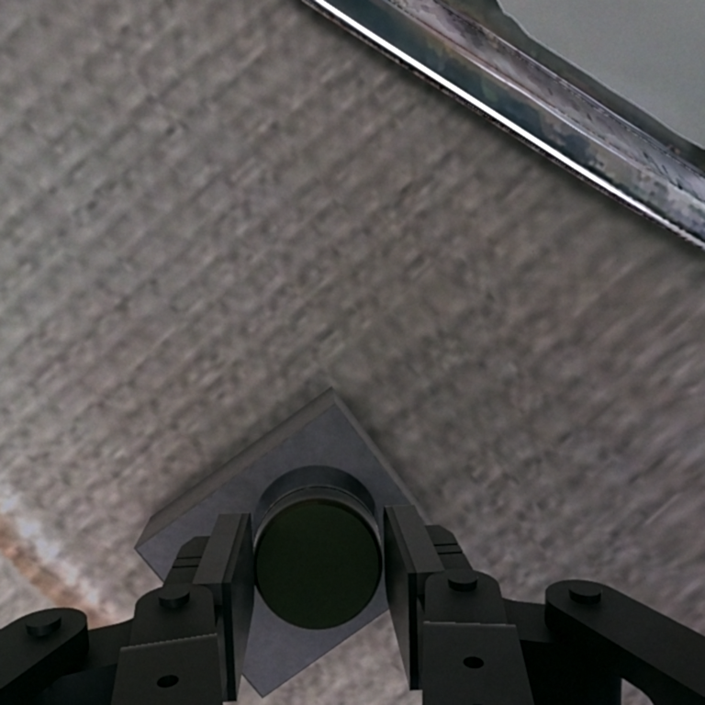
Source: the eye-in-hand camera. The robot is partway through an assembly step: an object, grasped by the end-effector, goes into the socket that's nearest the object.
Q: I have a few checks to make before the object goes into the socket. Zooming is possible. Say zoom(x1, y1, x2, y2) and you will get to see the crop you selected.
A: zoom(180, 360, 480, 660)
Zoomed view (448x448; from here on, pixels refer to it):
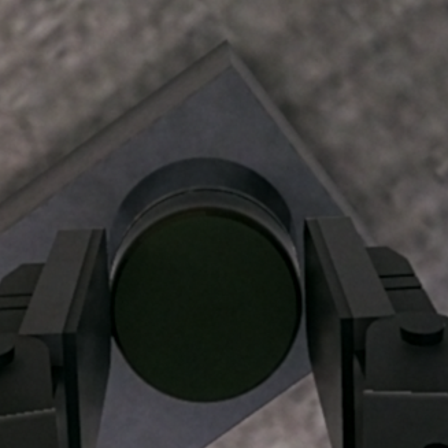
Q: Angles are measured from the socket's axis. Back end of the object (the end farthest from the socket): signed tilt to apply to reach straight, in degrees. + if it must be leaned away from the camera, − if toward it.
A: 11°
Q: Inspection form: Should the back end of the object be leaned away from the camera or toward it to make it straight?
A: The back end should be leaned 11° away from the camera.
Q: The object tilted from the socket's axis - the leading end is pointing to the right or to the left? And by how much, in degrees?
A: 1° right
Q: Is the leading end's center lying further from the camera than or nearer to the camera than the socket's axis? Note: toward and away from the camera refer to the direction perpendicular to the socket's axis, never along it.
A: Nearer
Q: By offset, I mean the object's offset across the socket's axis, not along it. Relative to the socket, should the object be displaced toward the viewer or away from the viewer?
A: Away from the viewer
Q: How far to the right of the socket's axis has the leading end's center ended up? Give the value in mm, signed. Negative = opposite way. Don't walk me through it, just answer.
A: 0.2
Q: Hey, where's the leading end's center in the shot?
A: [205, 278]
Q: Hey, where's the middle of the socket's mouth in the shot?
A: [203, 247]
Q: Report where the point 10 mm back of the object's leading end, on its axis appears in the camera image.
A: [205, 293]
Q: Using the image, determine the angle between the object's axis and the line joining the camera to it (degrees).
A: 14
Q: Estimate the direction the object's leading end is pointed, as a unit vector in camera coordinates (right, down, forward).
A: [-0.05, 0.04, 1.00]
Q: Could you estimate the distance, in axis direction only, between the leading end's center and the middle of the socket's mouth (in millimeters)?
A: 20.1
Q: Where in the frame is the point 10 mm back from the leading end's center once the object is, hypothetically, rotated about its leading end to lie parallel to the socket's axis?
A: [207, 305]
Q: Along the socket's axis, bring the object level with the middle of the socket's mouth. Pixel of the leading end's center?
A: [203, 231]
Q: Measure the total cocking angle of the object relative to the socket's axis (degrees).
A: 11
